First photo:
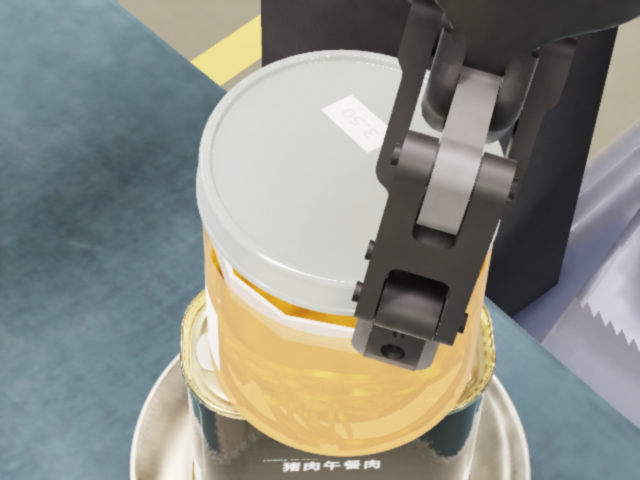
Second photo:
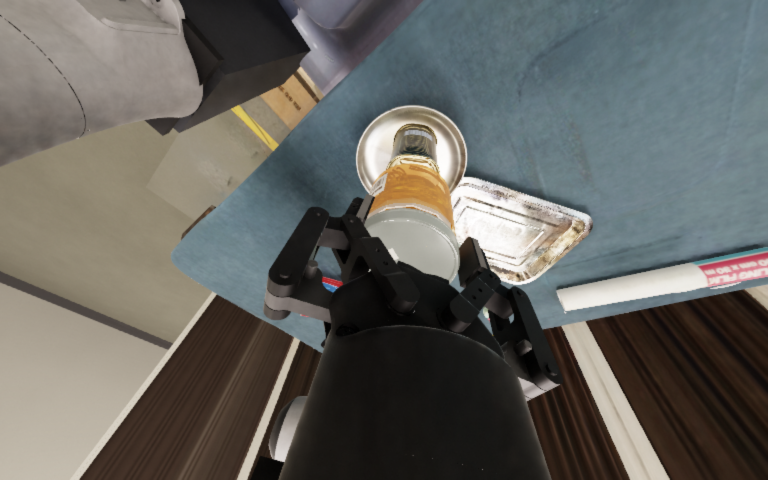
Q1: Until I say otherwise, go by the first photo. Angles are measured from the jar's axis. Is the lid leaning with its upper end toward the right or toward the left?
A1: Its upper end is leaning toward the right.
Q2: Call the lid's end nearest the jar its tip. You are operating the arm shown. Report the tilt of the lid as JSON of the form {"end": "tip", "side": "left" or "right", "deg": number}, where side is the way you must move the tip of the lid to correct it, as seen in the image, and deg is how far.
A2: {"end": "tip", "side": "right", "deg": 3.4}
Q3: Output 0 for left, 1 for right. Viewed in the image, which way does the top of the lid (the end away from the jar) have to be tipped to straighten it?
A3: 0
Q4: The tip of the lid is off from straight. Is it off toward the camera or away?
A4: toward
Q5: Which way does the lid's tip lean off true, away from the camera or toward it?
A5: Toward
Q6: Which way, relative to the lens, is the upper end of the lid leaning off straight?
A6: Away from the lens
